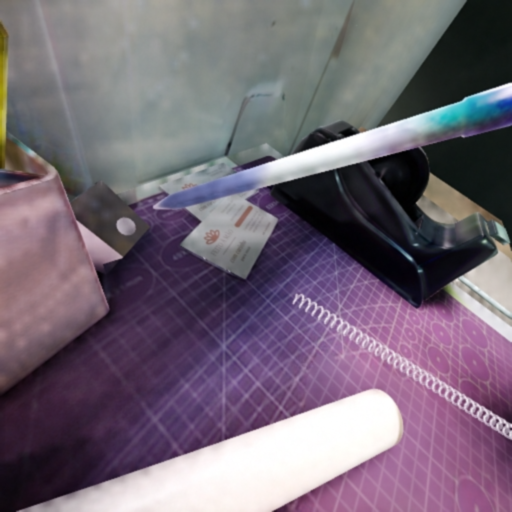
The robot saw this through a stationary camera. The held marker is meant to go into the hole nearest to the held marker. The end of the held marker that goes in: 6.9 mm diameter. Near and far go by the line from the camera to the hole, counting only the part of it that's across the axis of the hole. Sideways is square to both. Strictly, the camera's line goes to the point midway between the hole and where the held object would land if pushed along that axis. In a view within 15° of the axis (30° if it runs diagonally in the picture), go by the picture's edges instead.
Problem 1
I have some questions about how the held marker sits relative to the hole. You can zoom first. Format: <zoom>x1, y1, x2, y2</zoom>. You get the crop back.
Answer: <zoom>60, 170, 200, 310</zoom>
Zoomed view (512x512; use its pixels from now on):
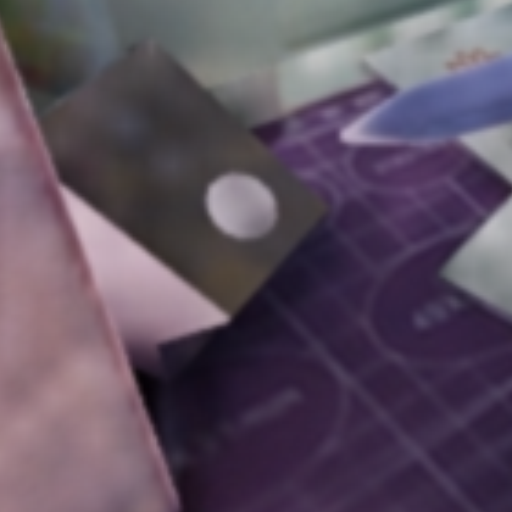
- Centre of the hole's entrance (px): (243, 206)
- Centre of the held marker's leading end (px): (345, 136)
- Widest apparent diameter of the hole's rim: 75 px
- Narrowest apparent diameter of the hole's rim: 61 px
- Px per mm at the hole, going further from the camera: 6.1
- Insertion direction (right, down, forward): [-0.81, 0.15, 0.57]
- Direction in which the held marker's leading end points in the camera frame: [-0.86, 0.07, 0.51]
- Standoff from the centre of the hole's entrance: 0.0349 m
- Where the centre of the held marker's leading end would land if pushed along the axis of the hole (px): (219, 199)

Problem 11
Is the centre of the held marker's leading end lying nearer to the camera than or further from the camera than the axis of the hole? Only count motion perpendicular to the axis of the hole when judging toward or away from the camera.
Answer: Nearer

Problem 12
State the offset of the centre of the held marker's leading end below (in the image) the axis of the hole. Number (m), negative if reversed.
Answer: -0.0023

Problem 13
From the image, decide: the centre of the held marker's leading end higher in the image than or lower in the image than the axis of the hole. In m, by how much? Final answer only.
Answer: Higher, 0.0023 m
